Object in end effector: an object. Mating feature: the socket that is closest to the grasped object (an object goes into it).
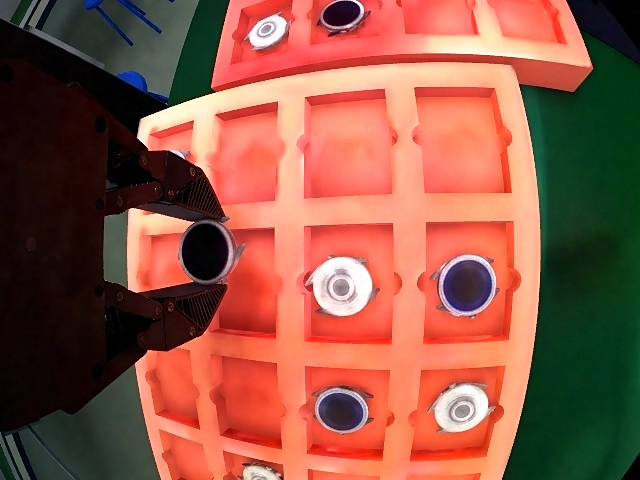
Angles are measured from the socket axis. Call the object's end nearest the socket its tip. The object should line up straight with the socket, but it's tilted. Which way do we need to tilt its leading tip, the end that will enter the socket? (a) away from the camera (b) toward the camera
b
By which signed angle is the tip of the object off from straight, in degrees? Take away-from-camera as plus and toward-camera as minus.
+6°
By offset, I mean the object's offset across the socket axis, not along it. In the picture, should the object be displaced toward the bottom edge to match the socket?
Yes
